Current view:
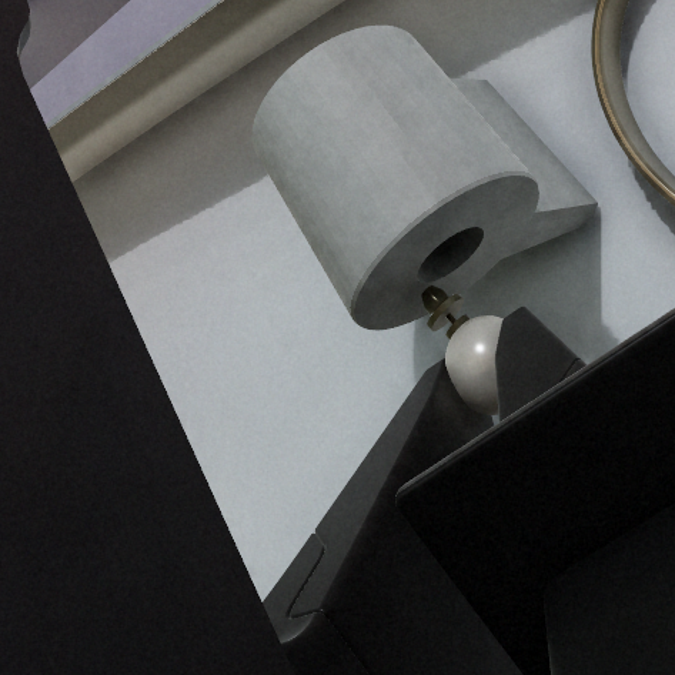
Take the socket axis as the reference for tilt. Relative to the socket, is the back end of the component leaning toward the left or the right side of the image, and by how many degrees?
Toward the right side, 7 degrees
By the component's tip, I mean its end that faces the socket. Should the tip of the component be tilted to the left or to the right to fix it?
The tip should be tilted to the right.
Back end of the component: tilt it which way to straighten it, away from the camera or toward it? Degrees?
Toward the camera, 4°
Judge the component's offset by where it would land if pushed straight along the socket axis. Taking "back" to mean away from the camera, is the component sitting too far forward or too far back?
too far back
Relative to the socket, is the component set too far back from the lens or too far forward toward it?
Too far back from the lens, 1.8 mm.
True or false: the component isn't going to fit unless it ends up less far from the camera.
True
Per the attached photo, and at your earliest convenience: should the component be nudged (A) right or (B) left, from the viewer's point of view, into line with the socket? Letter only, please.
A
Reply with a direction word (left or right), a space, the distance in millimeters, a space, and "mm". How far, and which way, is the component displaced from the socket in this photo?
left 6.2 mm
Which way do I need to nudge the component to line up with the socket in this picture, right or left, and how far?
Right, 6.2 mm
